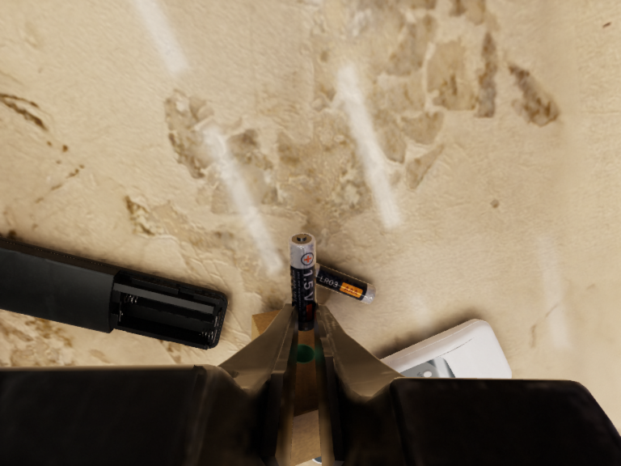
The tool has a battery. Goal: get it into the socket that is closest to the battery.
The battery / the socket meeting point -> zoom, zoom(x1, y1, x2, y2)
zoom(230, 240, 390, 400)
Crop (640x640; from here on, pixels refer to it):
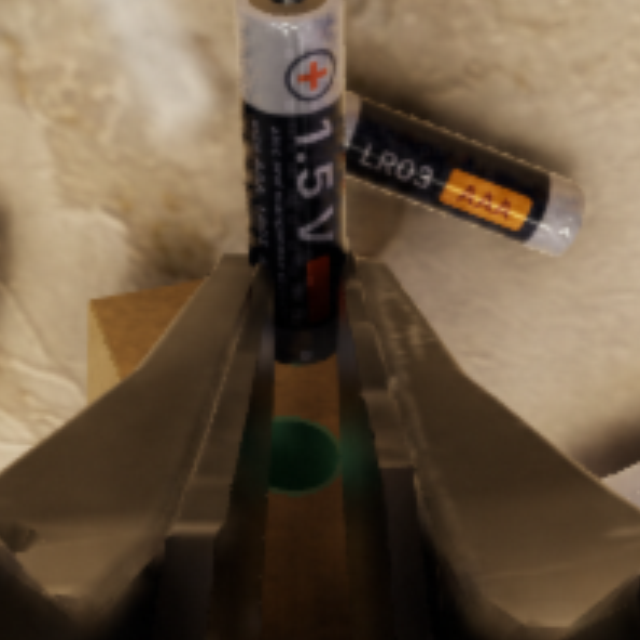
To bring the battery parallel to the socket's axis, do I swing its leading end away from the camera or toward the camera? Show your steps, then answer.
If it were straight, the battery would be seen about 52° from end-on
It's seen about 45° from end-on
Its back end leans 52 - 45 = 7° toward the camera, so its leading end points away from the camera
Final answer: toward
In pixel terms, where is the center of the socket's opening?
[290, 454]
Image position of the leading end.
[300, 332]
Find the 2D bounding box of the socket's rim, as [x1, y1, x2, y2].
[242, 420, 338, 490]
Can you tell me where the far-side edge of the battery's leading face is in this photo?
[303, 299]
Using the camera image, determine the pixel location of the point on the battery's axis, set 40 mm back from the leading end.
[289, 21]
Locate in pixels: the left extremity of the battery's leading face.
[253, 331]
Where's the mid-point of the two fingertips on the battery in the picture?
[298, 247]
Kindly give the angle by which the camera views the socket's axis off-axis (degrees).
47 degrees
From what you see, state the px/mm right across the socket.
8.8
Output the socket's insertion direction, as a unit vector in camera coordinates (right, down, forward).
[-0.09, 0.92, 0.39]
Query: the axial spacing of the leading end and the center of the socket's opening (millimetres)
16.6 mm
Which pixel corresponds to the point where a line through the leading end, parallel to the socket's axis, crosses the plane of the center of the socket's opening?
[288, 451]
